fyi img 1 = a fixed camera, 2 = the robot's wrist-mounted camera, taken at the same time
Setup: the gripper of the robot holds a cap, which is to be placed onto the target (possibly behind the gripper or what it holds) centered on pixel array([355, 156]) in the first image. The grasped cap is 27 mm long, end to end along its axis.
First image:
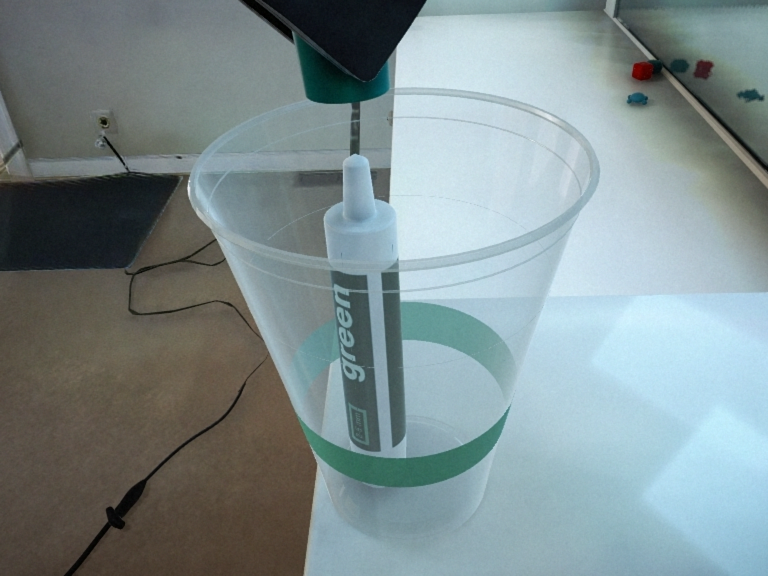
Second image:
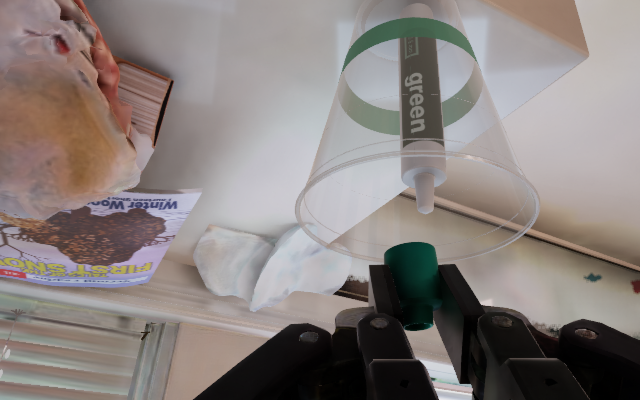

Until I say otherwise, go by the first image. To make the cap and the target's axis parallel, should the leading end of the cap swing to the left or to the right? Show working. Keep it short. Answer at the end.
Leading end at [347, 93]
10 mm back along its center line: [341, 43]
If it were straight, that would be at [344, 44]
The difference has a component of 3.0 px to the left
At about 5.0 px/mm, that's 3.0 / 5.0 = 0.6 mm
Its back end leans asin(0.6 / 10) = 3° that way, so its leading end points to the right
Answer: Left

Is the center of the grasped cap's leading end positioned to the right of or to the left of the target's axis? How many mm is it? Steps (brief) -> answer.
Leading end at [347, 93], target at [355, 156]
Gap along the axis ≈ 17.8 mm
Pushed straight on, it lands at [354, 171]
Its miss has a component of 2.2 px to the left
Scale that way ≈ 4.39 px/mm
Offset = 2.2 / 4.39 = 0.5 mm
Answer: 0.5 mm left

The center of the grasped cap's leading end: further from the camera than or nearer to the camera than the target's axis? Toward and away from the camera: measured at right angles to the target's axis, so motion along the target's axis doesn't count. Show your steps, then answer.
The first image: leading end at [347, 93], target at [355, 156]
The second image: leading end at [409, 251], target at [425, 212]
Let g be the gap along the axis, d the offset away from the first image's camera, and s the offset to the right in the first image
s ≈ -0.5 mm
In the first image it looks 12.9 mm out along the axis: 0.91 g + 0.41 d = 12.9
In the second image it looks -6.5 mm across the axis (right is positive): 0.84 d - 0.55 s = -6.5
Solving: g = 17.8 mm, d = -8.1 mm
Answer: Nearer

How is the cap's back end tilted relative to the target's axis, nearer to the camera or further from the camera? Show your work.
Leading end at [347, 93]
10 mm back along its center line: [341, 43]
If it were straight, that would be at [344, 44]
The difference has a component of 0.7 px further from the camera
At about 1.41 px/mm, that's 0.7 / 1.41 = 0.5 mm
Its back end leans asin(0.5 / 10) = 3° that way, so its leading end points nearer to the camera
Answer: Further

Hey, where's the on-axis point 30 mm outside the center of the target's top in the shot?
[344, 22]

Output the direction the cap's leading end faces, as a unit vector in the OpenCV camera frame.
[0.11, 0.84, 0.53]

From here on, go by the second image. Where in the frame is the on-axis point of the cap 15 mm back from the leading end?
[413, 291]

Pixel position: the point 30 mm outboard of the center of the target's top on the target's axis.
[429, 288]

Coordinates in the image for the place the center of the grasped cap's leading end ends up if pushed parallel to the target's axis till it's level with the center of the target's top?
[407, 207]
